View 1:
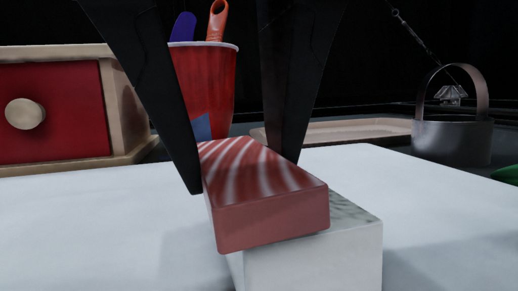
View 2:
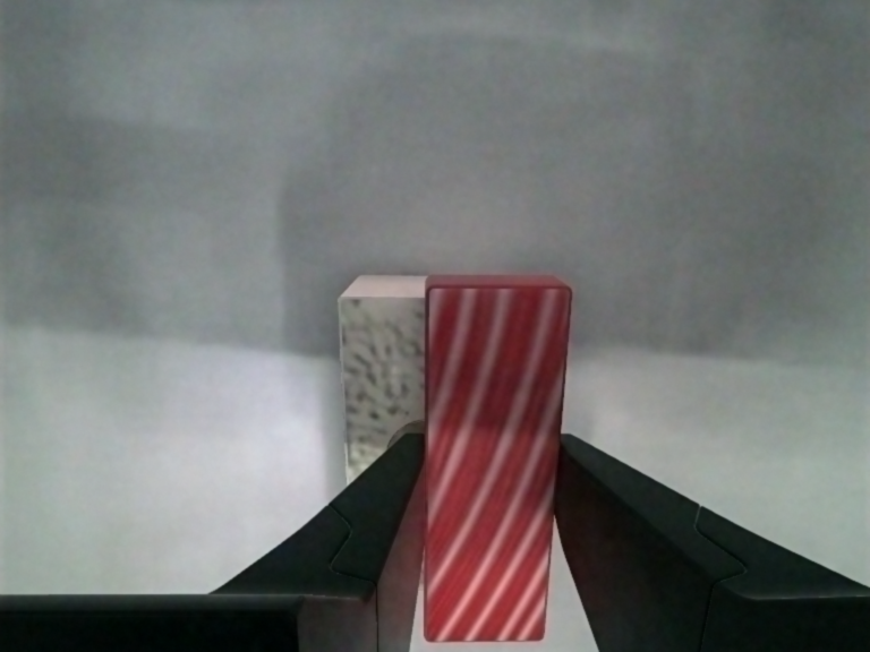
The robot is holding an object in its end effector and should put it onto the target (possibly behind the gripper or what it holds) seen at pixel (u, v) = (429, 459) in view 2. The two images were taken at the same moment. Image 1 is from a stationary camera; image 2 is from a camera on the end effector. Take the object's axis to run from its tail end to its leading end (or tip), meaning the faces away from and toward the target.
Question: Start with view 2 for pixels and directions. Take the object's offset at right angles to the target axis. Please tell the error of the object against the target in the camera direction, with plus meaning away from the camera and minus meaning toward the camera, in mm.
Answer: -2.4 mm

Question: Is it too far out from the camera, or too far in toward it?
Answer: Too far in toward the camera, 2.4 mm.

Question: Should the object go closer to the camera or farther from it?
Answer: Farther

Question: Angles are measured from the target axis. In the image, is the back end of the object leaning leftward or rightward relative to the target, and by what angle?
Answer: Rightward, 3°

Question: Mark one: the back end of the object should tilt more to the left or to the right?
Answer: left

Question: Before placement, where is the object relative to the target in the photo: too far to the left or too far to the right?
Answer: It's too far to the right.

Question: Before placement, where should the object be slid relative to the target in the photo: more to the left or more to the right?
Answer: It should be slid more to the left.
